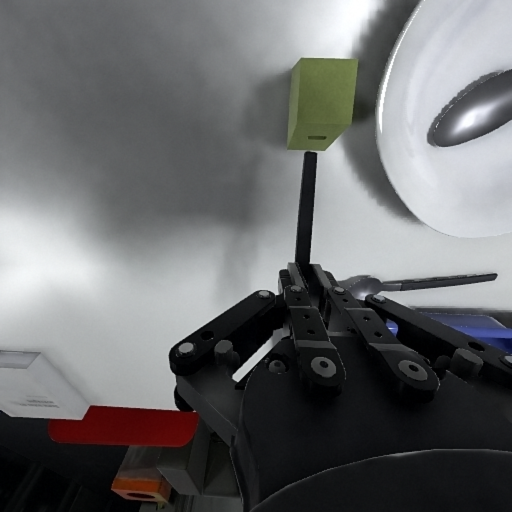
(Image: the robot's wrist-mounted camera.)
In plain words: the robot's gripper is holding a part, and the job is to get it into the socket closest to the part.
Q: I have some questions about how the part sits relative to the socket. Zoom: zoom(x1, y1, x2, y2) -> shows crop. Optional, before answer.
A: zoom(270, 100, 370, 200)
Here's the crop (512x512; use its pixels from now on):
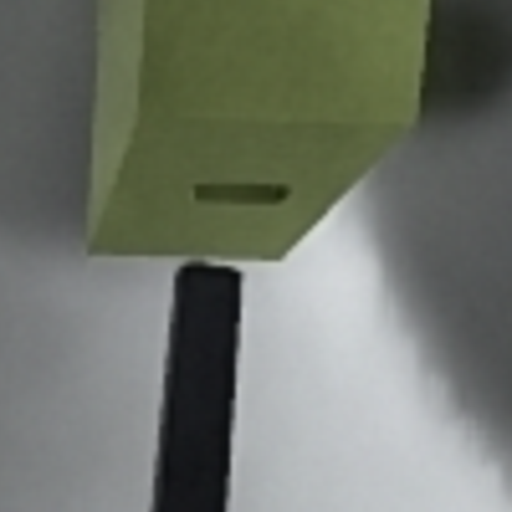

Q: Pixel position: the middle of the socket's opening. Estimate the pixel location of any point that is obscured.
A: (240, 193)

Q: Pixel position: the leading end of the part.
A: (210, 264)

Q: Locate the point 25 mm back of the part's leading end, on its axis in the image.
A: (193, 465)

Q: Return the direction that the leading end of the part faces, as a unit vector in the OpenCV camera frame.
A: [0.04, -0.98, -0.19]

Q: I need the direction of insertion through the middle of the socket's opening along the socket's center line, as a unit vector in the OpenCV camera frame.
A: [0.04, -0.98, -0.18]

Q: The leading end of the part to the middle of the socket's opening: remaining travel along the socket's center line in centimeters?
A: 1.18 cm

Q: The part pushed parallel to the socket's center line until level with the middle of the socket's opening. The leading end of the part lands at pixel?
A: (218, 165)

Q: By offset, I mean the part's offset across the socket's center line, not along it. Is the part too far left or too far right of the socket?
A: left

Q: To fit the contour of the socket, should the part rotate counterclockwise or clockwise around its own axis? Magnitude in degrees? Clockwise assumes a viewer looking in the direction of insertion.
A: Unclear from this view: somewhere between 14 degrees clockwise and 20 degrees counterclockwise. I'd look again from closer, or from another side.

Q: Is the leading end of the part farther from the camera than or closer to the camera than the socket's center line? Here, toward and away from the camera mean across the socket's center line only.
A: closer

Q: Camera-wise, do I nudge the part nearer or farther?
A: farther
